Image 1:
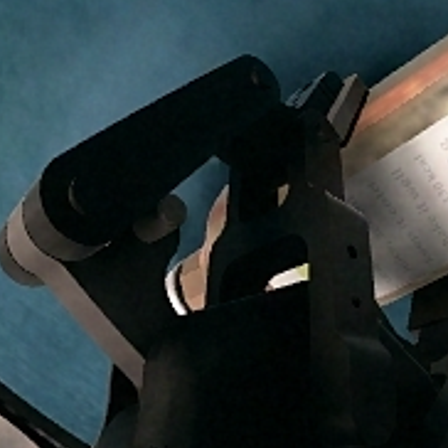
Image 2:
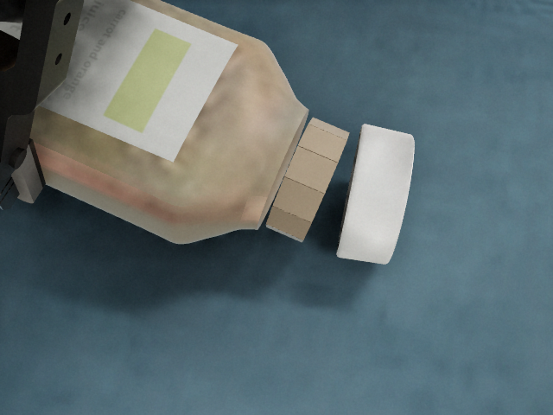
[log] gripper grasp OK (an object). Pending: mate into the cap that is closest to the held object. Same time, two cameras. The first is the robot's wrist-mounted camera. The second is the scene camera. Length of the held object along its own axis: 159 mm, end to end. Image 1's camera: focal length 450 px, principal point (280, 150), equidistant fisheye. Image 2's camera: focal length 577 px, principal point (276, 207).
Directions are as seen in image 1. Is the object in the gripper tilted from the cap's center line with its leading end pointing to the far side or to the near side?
Far side

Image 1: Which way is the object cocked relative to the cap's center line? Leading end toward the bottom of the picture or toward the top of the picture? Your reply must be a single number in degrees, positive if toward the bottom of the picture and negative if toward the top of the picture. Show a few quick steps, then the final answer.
Leading end at (213, 290)
50 mm back along its center line: (310, 240)
If it were straight, that would be at (295, 214)
The difference has a component of 28.7 px toward the bottom of the picture
At about 2.79 px/mm, that's 28.7 / 2.79 = 10.3 mm
Its back end leans asin(10.3 / 50) = 12° that way, so its leading end points toward the top of the picture
=> -12

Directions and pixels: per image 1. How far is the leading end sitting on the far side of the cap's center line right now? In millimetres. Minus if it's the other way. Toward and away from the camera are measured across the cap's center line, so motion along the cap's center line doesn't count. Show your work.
Image 1: leading end at (213, 290), cap at (213, 296)
Image 2: leading end at (325, 188), cap at (348, 190)
Let g be the gap along the axis, d the offset away from image 1's camera, and s the offset downward in image 1
s ≈ -1.7 mm
In image 1 it looks 2.0 mm out along the axis: 0.79 g + 0.61 d = 2.0
In image 2 it looks 7.0 mm out along the axis: 1.0 g + 0.02 d = 7.0
Solving: g = 7.1 mm, d = -5.9 mm
=> -5.9

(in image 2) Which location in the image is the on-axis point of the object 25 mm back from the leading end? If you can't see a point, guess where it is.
(248, 155)

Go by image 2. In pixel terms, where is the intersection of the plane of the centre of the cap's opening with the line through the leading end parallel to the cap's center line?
(348, 192)

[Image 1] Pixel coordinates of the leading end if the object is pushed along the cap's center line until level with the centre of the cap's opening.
(203, 299)

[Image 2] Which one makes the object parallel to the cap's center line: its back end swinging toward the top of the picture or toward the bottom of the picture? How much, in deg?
12° down

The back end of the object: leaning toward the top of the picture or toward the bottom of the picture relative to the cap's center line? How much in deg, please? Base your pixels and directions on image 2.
12° up
